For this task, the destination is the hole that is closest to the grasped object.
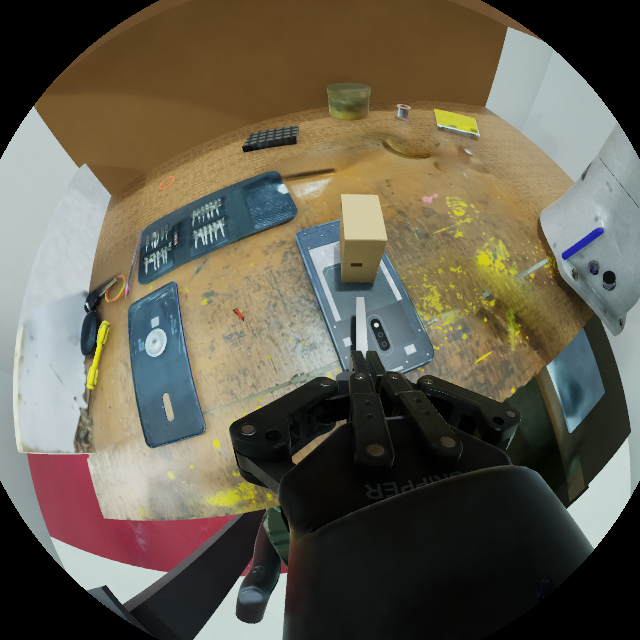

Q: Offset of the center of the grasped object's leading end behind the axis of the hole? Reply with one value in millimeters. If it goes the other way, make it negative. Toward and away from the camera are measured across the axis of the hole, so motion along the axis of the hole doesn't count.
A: 2.3
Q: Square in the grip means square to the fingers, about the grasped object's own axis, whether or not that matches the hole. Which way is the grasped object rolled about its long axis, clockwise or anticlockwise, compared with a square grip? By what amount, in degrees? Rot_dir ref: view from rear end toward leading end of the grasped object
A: Unclear from this view: probably between 25° clockwise and 22° anticlockwise. I'd look again from closer, or from another side.
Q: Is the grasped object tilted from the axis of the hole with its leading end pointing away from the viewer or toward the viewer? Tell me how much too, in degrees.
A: toward, 2°
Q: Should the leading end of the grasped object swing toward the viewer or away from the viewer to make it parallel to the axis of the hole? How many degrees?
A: away, 2°
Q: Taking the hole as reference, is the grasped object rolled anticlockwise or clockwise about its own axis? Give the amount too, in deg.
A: Can't tell exactly from this view: somewhere between 16° clockwise and 31° anticlockwise. I'd look again from closer, or from another side.
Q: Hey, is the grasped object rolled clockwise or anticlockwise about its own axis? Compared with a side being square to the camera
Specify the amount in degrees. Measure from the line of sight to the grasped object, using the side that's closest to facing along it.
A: Unclear from this view: somewhere between 24° clockwise and 23° anticlockwise. I'd look again from closer, or from another side.
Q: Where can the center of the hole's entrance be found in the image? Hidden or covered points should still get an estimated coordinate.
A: (356, 264)
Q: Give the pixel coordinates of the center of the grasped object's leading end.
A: (360, 297)
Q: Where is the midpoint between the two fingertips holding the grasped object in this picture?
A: (362, 363)
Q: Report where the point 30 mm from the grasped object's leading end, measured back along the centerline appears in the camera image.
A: (361, 335)
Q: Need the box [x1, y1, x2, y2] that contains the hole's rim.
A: [350, 263, 362, 266]
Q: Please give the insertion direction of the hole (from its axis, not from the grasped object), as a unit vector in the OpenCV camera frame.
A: [0.00, -0.94, 0.35]
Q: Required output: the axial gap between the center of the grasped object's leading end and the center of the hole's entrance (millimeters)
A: 28.0 mm
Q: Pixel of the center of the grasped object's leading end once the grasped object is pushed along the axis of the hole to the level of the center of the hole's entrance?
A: (357, 266)
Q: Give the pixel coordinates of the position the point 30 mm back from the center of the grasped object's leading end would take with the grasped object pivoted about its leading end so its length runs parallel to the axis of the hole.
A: (362, 335)
